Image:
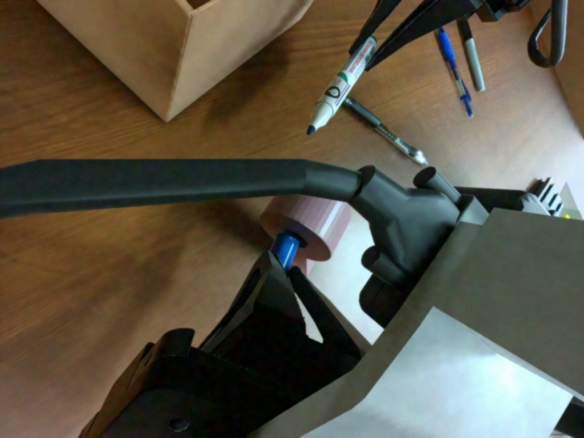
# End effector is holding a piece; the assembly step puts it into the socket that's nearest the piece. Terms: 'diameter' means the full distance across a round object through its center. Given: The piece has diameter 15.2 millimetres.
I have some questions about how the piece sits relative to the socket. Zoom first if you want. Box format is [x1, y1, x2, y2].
[250, 190, 350, 290]
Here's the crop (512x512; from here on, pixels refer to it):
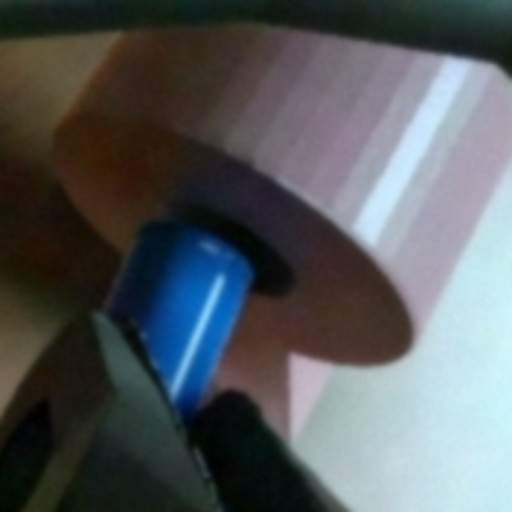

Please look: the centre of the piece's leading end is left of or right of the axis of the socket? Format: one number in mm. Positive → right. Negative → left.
-3.1

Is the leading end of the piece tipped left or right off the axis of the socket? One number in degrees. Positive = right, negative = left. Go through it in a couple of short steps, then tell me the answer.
Leading end at (194,253)
10 mm back along its center line: (163,326)
If it were straight, that would be at (153,321)
The difference has a component of 11.7 px right
At about 8.46 px/mm, that's 11.7 / 8.46 = 1.4 mm
Its rear end leans asin(1.4 / 10) = 8° that way, so its leading end points left
Final answer: -8

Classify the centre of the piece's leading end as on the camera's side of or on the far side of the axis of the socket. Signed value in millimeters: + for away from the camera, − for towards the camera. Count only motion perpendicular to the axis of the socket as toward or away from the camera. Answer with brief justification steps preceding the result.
Leading end at (194,253), socket at (225,250)
Gap along the axis ≈ 4.0 mm
Pushed straight in, it lands at (210,227)
Its miss has a component of 11.7 px towards the camera
Scale that way ≈ 2.93 px/mm
Offset = 11.7 / 2.93 = 4.0 mm
Final answer: -4.0

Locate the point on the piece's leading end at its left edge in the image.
(137,228)

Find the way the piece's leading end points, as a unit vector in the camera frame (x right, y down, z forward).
[0.36, -0.83, 0.43]

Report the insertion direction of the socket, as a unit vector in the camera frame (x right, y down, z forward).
[0.49, -0.77, 0.41]

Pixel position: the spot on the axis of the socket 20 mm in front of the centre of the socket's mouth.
(145,385)

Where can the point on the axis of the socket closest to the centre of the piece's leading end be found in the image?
(210,276)

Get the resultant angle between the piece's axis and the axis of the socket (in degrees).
8
